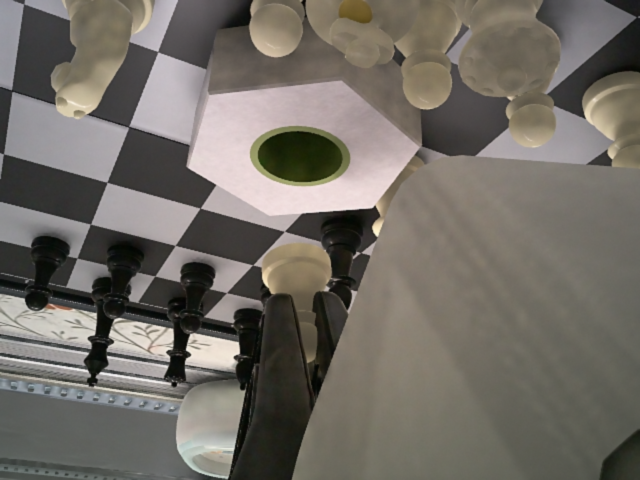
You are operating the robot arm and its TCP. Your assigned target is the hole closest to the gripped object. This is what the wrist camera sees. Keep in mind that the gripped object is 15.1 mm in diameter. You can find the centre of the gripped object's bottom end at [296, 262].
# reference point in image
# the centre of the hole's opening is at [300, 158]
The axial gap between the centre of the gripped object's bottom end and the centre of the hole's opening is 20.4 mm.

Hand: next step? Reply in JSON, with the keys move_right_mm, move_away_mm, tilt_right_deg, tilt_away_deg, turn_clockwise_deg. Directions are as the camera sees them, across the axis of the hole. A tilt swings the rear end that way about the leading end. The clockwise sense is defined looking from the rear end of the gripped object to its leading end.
{"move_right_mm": -0.5, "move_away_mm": -10.7, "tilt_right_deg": -6, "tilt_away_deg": 8, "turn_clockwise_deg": 0}
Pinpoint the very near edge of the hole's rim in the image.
[301, 131]
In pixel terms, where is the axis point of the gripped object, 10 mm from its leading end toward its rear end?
[298, 301]
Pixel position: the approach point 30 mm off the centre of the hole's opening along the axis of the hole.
[292, 280]
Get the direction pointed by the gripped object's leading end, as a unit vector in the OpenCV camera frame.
[-0.08, -0.80, 0.60]
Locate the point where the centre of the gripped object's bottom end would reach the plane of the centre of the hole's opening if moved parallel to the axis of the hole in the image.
[300, 185]
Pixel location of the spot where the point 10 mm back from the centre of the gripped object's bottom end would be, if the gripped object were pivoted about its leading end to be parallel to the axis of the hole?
[293, 304]
